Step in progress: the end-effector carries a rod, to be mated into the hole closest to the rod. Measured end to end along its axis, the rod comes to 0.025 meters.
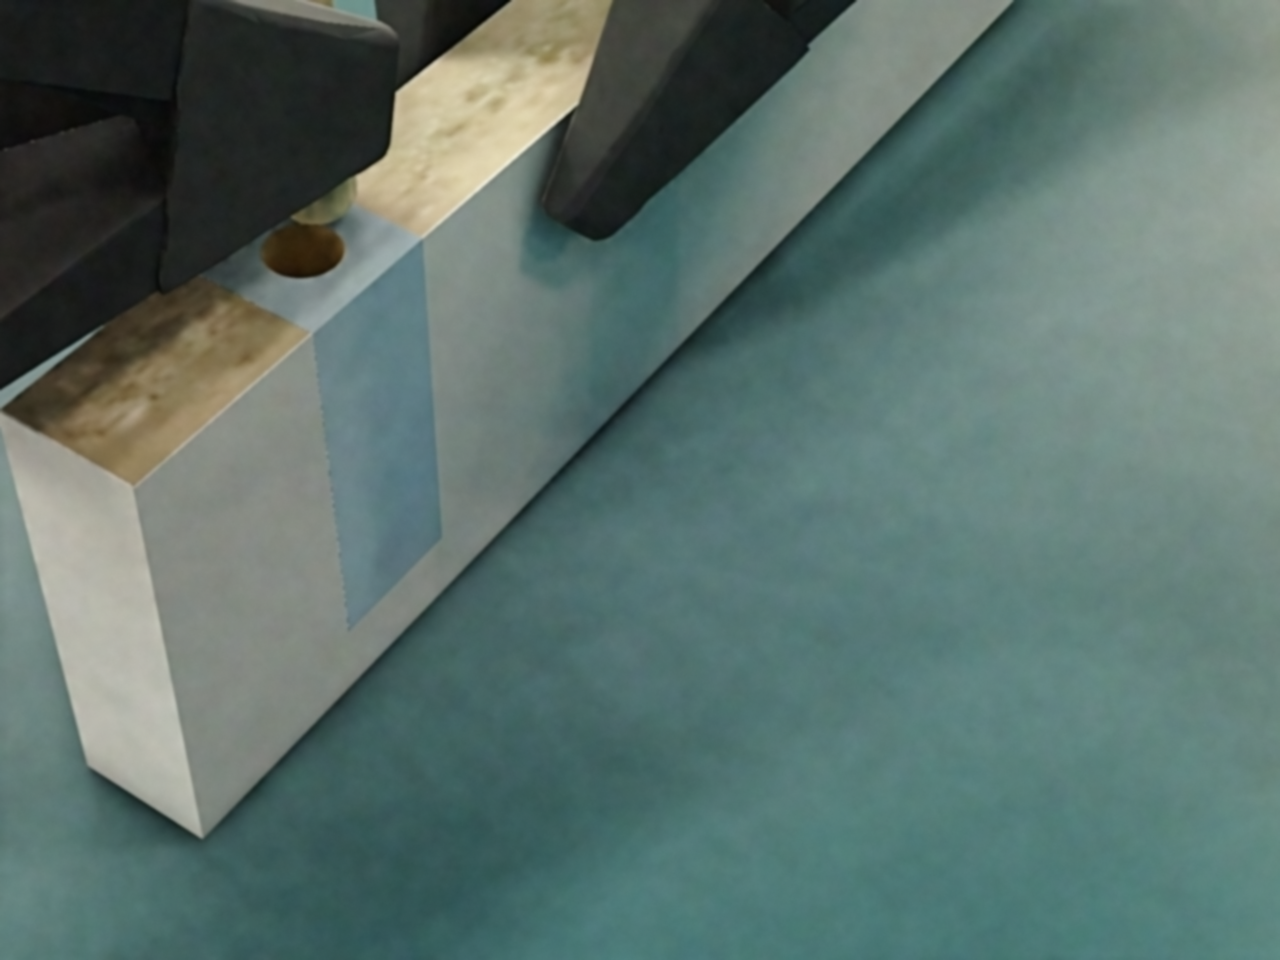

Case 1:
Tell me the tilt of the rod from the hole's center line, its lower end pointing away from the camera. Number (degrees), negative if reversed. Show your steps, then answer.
Lower end at (318, 204)
10 mm back along its center line: (306, 118)
If it were straight, that would be at (312, 121)
The difference has a component of 3.6 px further from the camera
At about 6.51 px/mm, that's 3.6 / 6.51 = 0.6 mm
Its tail end leans asin(0.6 / 10) = 3° that way, so its lower end points nearer to the camera
Answer: -3
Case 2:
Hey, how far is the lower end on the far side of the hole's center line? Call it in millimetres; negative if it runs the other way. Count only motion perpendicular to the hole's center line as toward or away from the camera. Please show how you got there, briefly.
Lower end at (318, 204), hole at (303, 250)
Gap along the axis ≈ 1.6 mm
Pushed straight in, it lands at (319, 216)
Its miss has a component of 32.9 px further from the camera
Scale that way ≈ 6.67 px/mm
Offset = 32.9 / 6.67 = 4.9 mm
Answer: 4.9
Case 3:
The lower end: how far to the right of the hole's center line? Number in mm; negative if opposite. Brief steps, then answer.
Lower end at (318, 204), hole at (303, 250)
Gap along the axis ≈ 1.6 mm
Pushed straight in, it lands at (319, 216)
Its miss has a component of 19.5 px to the right
Scale that way ≈ 10.43 px/mm
Offset = 19.5 / 10.43 = 1.9 mm
Answer: 1.9
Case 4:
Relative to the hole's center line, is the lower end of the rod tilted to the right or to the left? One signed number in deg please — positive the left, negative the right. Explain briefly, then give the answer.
Lower end at (318, 204)
10 mm back along its center line: (306, 118)
If it were straight, that would be at (312, 121)
The difference has a component of 5.8 px to the left
At about 10.76 px/mm, that's 5.8 / 10.76 = 0.5 mm
Its tail end leans asin(0.5 / 10) = 3° that way, so its lower end points to the right
Answer: -3
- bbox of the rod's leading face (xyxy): [278, 180, 359, 229]
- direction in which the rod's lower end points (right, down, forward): [0.02, 0.72, 0.69]
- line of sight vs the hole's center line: 50°
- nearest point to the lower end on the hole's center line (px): (302, 238)
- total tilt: 4°
